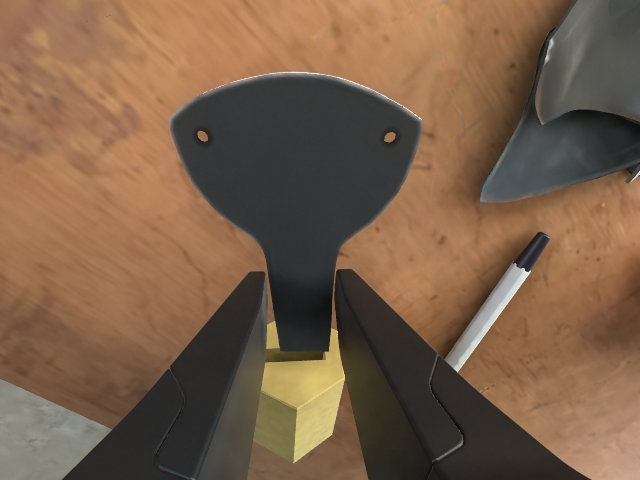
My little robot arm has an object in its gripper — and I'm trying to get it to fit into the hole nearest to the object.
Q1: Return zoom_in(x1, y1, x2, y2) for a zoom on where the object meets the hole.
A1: zoom_in(170, 200, 430, 460)
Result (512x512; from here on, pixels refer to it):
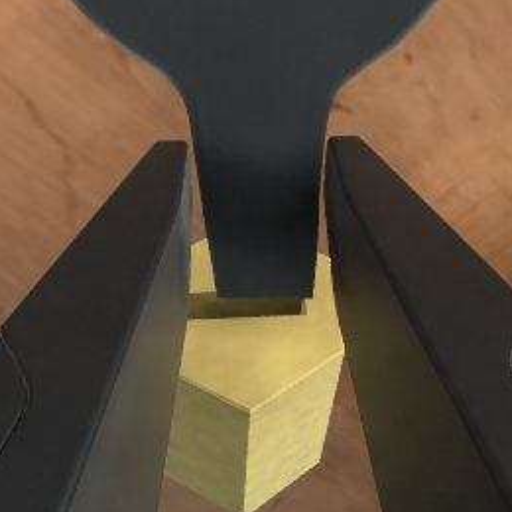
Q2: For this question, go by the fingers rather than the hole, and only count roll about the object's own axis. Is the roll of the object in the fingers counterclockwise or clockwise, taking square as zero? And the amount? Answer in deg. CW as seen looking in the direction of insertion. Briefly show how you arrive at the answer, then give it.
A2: Across its leading end, its midline runs from (217, 295) to (313, 295)
Square in the fingers, that would run from (216, 298) to (313, 291)
So it's rolled about 6° clockwise
Final answer: 6° clockwise
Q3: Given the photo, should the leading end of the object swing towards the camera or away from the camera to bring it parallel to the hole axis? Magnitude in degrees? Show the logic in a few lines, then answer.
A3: If it were straight, the object would be seen about 33° from end-on
It's seen about 40° from end-on
Its rear end leans 40 - 33 = 7° away from the camera, so its leading end points towards the camera
Final answer: 7° away
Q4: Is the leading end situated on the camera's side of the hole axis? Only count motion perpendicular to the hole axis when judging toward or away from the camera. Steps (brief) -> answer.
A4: Leading end at (265, 295), hole at (245, 303)
Gap along the axis ≈ 9.3 mm
Pushed straight in, it lands at (262, 329)
Its miss has a component of 24.4 px towards the camera
Scale that way ≈ 5.68 px/mm
Offset = 24.4 / 5.68 = 4.3 mm
Final answer: Yes
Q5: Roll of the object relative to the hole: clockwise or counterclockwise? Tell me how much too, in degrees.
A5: 6° clockwise
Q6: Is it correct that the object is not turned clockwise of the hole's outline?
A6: No
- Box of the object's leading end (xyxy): [216, 291, 313, 298]
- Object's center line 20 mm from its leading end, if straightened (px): (272, 207)
